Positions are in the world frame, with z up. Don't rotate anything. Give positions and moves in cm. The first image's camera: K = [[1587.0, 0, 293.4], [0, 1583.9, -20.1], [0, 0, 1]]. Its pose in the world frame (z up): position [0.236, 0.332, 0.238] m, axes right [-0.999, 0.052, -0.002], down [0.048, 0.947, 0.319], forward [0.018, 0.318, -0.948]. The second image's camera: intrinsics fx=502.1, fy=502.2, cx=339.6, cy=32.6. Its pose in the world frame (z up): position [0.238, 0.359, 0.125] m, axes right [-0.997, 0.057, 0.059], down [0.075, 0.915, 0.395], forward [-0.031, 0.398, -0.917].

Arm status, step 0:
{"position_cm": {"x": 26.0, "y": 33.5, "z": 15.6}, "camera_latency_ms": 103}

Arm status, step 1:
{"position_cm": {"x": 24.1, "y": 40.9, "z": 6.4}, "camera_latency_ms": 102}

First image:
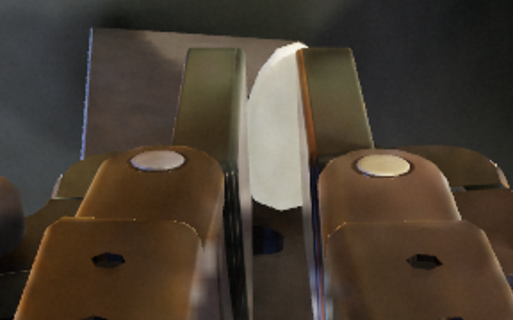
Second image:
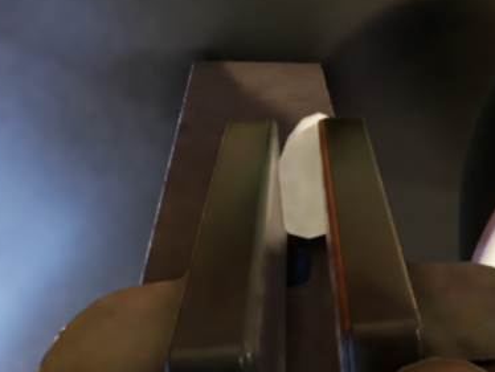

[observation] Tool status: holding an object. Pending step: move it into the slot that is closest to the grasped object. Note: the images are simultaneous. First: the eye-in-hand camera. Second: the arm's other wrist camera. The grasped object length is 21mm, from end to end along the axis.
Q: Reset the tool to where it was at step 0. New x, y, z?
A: {"x": 26.0, "y": 33.5, "z": 15.6}
